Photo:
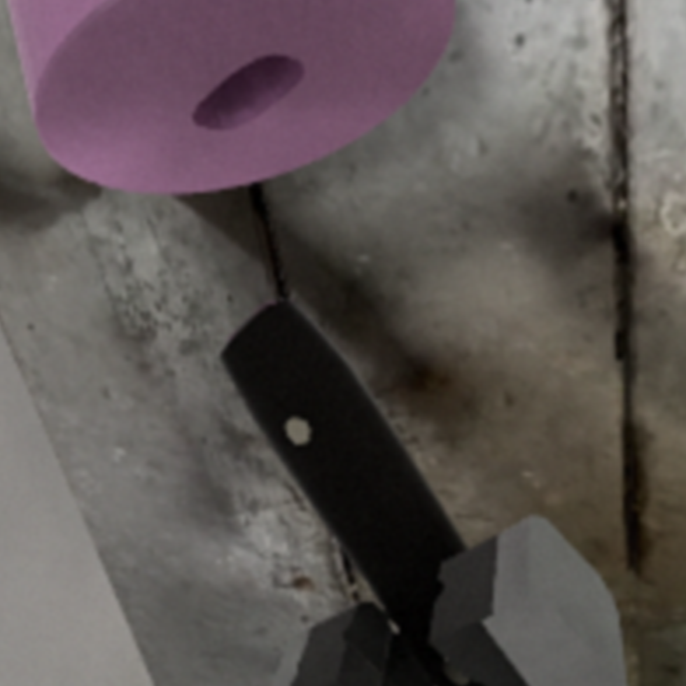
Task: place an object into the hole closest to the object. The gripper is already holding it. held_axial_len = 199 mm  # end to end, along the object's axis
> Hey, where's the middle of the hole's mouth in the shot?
(247, 94)
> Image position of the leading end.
(251, 317)
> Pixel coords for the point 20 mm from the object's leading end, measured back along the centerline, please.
(319, 423)
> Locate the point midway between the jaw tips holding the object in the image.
(441, 601)
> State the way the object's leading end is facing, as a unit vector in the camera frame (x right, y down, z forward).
[-0.53, -0.83, 0.19]
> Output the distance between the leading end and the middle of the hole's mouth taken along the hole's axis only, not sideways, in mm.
37.0 mm
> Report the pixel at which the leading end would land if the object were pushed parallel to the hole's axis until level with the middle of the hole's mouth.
(196, 113)
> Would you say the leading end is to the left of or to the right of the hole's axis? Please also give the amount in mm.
left, 9.1 mm
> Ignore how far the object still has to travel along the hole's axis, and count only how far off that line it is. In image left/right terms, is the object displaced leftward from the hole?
Yes
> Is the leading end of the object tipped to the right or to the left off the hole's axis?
left
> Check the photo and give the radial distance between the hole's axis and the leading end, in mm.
9.2 mm
